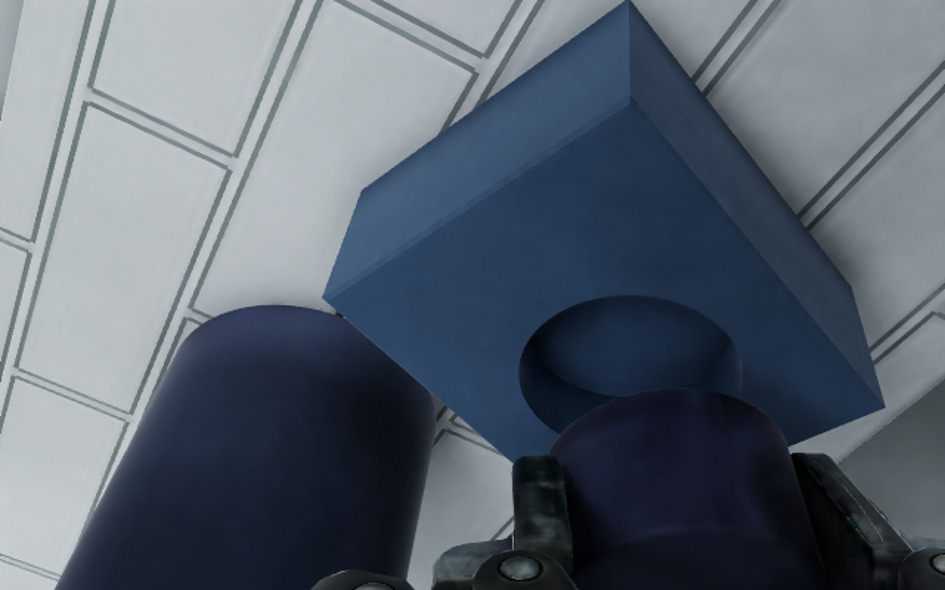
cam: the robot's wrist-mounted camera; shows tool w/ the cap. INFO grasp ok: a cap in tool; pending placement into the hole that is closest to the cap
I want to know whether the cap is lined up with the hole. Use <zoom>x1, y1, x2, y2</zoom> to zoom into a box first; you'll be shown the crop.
<zoom>445, 90, 945, 590</zoom>
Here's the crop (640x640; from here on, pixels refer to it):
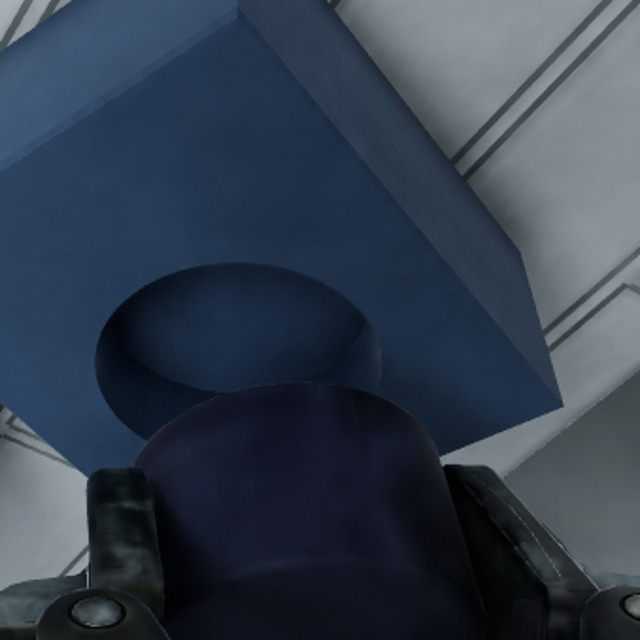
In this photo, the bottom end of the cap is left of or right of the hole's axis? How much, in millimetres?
Right, 6 mm
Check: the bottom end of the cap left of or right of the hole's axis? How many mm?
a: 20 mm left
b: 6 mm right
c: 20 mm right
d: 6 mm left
b
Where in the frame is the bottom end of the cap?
[280, 481]
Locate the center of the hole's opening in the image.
[235, 371]
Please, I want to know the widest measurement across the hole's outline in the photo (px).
287 px
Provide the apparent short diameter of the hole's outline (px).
201 px
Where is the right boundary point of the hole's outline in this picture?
[381, 369]
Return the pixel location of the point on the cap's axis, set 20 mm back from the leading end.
[302, 609]
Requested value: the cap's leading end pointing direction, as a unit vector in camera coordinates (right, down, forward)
[0.01, -0.67, 0.74]
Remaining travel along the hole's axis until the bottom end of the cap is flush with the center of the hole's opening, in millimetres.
23 mm
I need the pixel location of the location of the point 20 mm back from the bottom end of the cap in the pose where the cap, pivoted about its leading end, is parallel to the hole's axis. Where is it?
[285, 605]
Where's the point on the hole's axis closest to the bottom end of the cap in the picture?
[236, 485]
